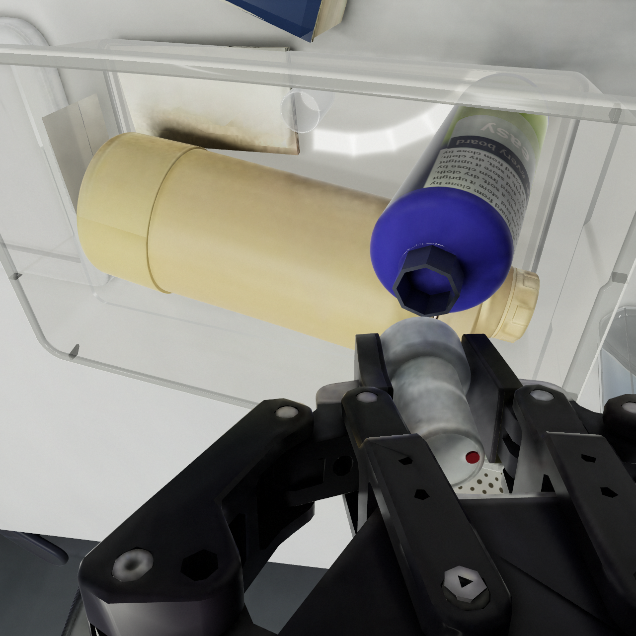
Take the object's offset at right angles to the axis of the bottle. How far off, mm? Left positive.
-3 mm
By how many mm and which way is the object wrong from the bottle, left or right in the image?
3 mm right
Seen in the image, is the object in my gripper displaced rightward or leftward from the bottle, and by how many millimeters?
Rightward, 3 mm
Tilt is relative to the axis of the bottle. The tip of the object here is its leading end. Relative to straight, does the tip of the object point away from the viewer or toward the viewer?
away
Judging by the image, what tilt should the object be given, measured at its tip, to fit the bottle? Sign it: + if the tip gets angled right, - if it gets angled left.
17°
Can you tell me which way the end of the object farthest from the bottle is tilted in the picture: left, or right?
Right
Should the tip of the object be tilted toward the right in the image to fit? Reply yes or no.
yes
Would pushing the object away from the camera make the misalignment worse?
Yes
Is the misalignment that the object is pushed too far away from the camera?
Yes
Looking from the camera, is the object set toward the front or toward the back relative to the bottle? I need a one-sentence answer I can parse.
It is set toward the back.
